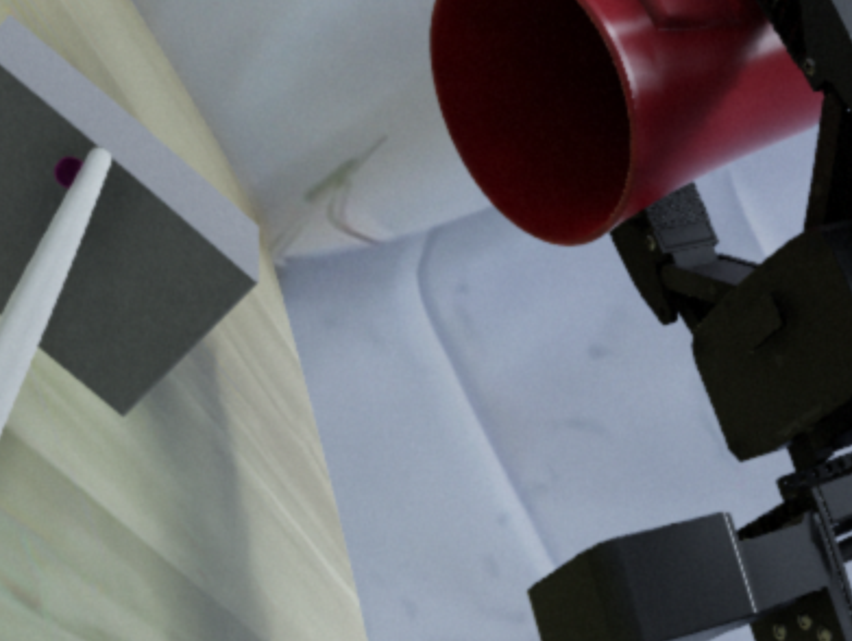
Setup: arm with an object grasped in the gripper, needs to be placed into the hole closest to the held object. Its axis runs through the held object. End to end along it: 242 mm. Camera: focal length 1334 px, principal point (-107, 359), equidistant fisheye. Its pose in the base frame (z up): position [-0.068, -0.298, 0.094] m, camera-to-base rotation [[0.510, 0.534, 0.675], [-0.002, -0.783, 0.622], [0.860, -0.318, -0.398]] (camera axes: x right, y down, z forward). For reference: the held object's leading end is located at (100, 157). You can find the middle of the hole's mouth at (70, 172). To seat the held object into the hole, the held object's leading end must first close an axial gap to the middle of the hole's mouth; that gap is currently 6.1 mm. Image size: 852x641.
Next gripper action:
Move the object 3.7 mm to the left and 6.7 mm further from the camera. Then guide it straight in.
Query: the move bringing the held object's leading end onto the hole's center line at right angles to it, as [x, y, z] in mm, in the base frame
[1.7, -1.0, -7.4]
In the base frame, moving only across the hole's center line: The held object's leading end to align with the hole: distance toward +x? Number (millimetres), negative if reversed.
1.7
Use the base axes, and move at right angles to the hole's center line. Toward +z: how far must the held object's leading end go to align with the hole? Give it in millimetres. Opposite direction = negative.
-7.4
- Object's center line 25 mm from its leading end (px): (79, 201)
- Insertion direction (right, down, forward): [0.25, -0.41, 0.87]
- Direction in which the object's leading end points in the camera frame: [0.27, -0.41, 0.87]
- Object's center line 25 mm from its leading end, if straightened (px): (82, 202)
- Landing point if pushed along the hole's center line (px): (104, 147)
